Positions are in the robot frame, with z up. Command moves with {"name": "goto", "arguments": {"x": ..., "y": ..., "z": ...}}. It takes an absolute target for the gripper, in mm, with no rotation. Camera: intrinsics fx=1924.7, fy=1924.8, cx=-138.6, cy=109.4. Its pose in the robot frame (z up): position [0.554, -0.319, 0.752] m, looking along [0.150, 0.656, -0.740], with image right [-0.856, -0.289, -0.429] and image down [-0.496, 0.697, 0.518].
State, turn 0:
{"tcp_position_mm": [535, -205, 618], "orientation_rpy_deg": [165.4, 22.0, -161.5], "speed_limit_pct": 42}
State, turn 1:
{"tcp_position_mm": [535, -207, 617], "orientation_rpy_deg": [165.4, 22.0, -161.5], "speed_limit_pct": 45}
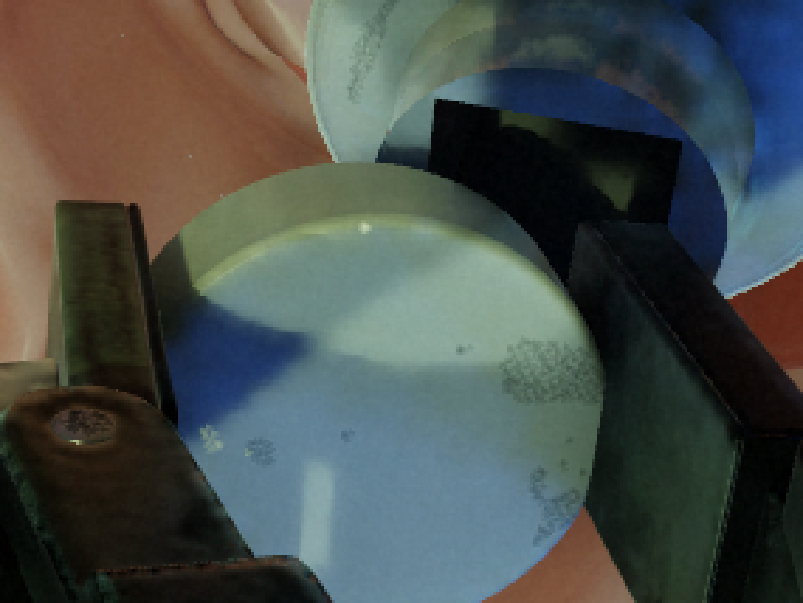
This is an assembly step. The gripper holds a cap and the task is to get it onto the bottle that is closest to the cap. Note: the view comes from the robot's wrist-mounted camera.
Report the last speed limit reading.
45%

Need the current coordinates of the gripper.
[535, -207, 617]

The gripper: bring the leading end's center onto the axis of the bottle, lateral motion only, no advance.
{"name": "goto", "arguments": {"x": 525, "y": -217, "z": 617}}

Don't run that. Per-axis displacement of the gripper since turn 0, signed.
[0, -2, -1]

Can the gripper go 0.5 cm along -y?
{"name": "goto", "arguments": {"x": 535, "y": -212, "z": 617}}
